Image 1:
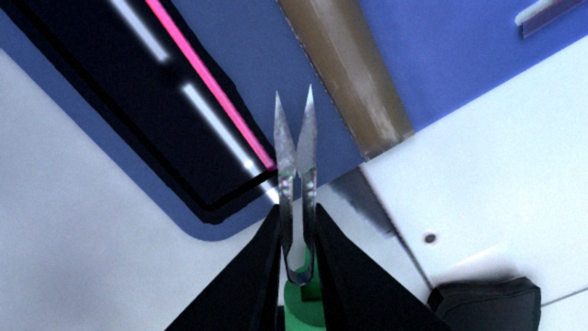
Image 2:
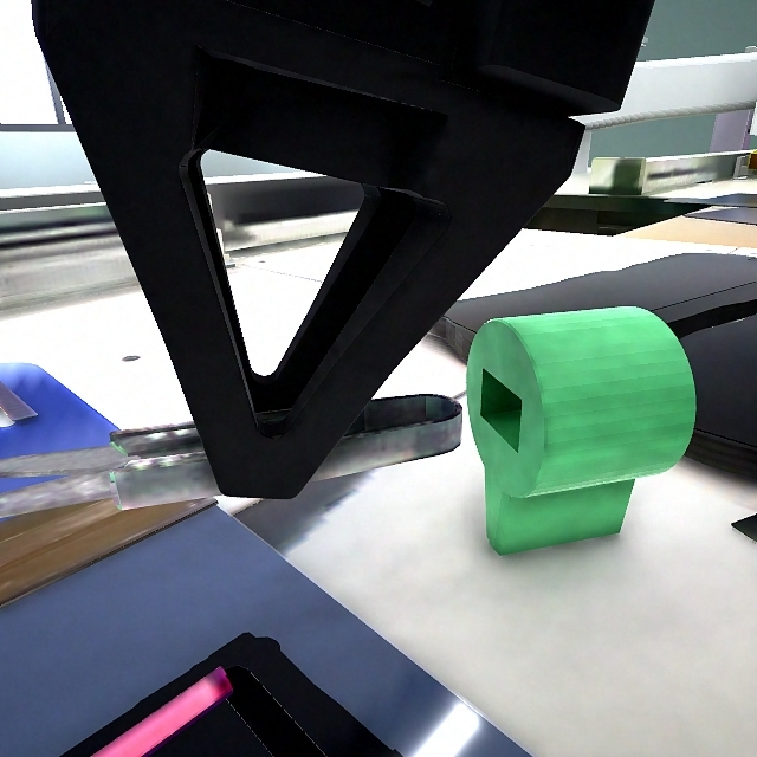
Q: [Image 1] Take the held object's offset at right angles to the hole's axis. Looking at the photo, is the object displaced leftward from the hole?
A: Yes

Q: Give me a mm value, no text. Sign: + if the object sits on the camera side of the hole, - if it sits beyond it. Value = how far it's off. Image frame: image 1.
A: 6

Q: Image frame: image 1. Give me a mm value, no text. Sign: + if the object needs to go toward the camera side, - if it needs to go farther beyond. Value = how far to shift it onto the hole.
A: -6

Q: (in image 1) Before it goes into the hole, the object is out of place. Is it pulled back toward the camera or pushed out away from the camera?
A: Pulled back
